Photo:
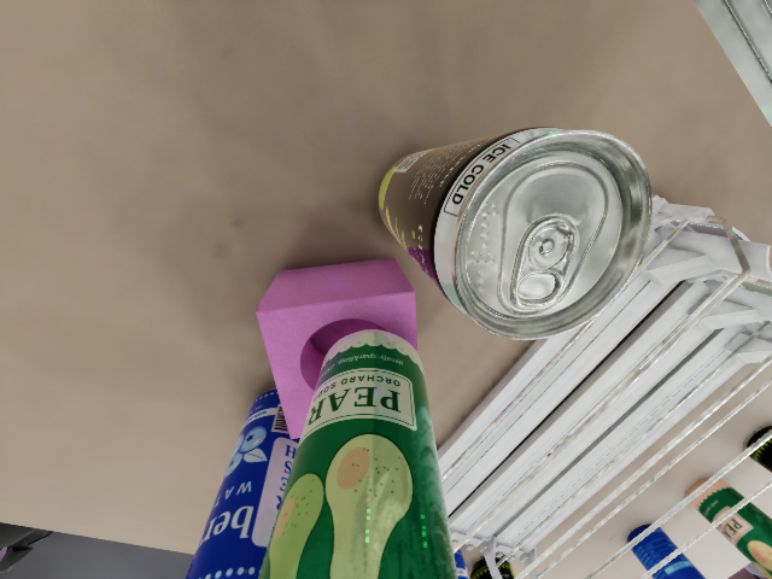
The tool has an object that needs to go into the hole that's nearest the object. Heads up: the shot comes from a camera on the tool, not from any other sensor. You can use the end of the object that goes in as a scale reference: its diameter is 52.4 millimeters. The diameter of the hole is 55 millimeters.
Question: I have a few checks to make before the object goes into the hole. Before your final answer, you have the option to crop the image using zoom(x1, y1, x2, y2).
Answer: zoom(140, 209, 510, 579)
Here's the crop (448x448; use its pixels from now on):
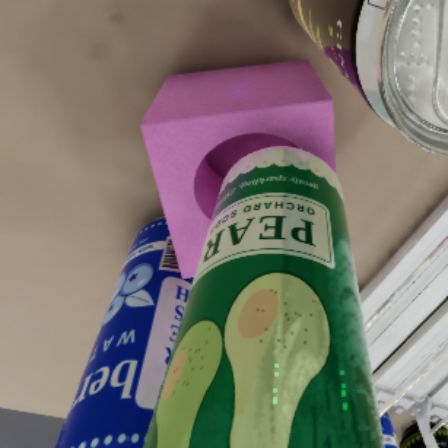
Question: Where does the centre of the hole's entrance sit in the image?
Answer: (255, 186)
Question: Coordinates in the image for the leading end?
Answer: (282, 189)
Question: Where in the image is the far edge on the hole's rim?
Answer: (261, 232)
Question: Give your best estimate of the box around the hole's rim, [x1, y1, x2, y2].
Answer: [193, 133, 314, 233]
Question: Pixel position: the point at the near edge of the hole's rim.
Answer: (248, 133)
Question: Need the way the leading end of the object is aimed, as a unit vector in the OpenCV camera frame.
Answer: [0.00, -0.43, 0.90]
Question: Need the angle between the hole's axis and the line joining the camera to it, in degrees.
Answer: 36 deg
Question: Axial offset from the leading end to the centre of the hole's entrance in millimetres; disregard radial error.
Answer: 7 mm
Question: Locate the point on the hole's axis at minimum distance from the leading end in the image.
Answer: (255, 195)
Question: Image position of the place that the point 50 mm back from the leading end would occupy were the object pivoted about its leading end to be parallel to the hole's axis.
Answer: (299, 285)
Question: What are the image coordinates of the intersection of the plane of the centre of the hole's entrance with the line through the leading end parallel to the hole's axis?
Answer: (280, 180)
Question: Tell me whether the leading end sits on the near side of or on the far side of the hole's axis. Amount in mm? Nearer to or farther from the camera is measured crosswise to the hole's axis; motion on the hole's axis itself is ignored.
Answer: near side, 1 mm
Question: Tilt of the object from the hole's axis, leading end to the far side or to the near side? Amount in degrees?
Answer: near side, 3 deg
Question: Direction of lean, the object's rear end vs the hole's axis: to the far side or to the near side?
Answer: far side
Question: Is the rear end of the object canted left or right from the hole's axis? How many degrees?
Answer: left, 9 deg
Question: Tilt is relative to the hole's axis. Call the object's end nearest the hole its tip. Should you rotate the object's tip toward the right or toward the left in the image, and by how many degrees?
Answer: Toward the left, 9°
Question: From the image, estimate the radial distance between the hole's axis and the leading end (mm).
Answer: 12 mm
